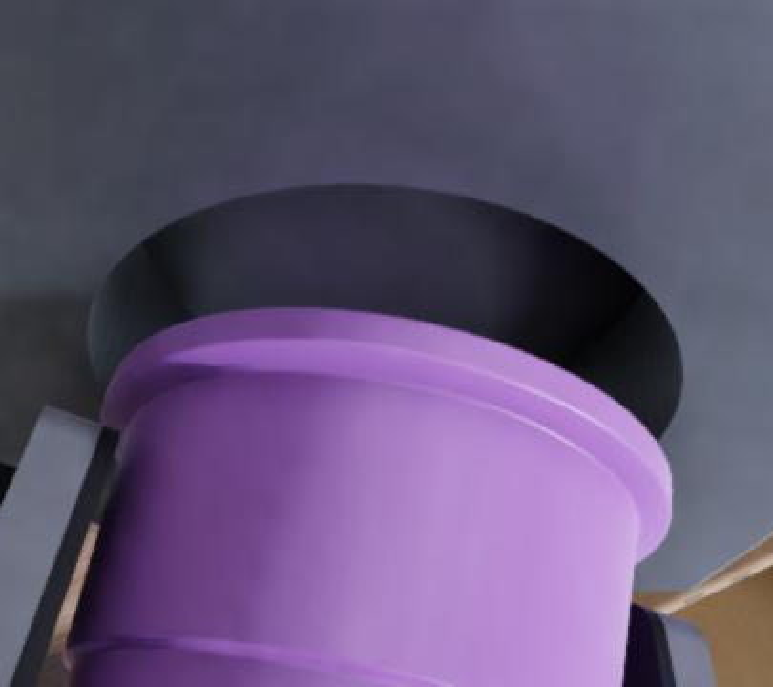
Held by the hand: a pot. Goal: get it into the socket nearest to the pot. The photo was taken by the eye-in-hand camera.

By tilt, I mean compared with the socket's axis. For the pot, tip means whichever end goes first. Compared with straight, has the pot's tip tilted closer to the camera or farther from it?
Closer to the camera.

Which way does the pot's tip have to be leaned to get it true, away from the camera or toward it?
Away

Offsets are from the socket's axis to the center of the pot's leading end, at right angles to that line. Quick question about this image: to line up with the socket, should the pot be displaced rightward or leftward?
It should be displaced leftward.

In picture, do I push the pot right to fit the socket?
No

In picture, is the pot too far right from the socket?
Yes

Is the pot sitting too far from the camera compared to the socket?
Yes

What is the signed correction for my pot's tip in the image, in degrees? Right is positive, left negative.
-5.5°
